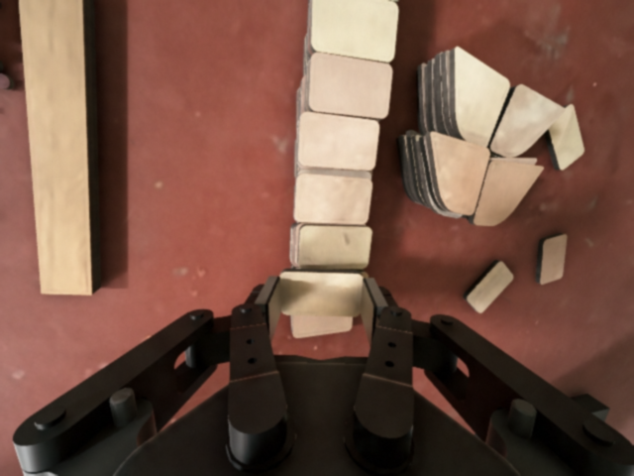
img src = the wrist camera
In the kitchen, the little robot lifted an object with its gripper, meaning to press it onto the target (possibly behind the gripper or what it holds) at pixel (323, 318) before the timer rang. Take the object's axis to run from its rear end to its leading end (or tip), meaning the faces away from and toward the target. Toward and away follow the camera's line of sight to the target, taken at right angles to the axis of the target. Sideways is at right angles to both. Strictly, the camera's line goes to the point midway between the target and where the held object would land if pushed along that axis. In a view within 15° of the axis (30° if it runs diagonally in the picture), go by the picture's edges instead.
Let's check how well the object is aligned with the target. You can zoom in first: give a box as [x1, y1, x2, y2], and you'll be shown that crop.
[210, 140, 430, 360]
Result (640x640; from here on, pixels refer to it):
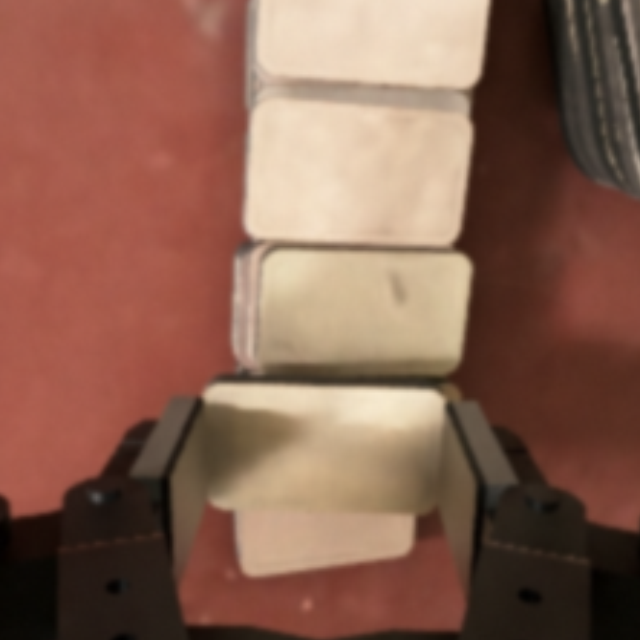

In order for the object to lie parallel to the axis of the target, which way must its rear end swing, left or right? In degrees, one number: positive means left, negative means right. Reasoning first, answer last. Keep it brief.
Leading end at [323, 439]
10 mm back along its center line: [322, 465]
If it were straight, that would be at [336, 461]
The difference has a component of 14.1 px left
At about 5.22 px/mm, that's 14.1 / 5.22 = 2.7 mm
Its rear end leans asin(2.7 / 10) = 16° that way, so its leading end points right
Final answer: -16

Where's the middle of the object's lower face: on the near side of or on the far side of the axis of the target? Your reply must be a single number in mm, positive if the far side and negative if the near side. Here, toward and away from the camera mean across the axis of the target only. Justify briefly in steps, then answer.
Leading end at [323, 439], target at [330, 519]
Gap along the axis ≈ 34.3 mm
Pushed straight on, it lands at [287, 378]
Its miss has a component of 143.9 px to the near side
Scale that way ≈ 3.45 px/mm
Offset = 143.9 / 3.45 = 41.7 mm
Final answer: -41.7
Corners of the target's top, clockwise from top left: [239, 479], [418, 459], [413, 555], [240, 580]
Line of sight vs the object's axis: 30°
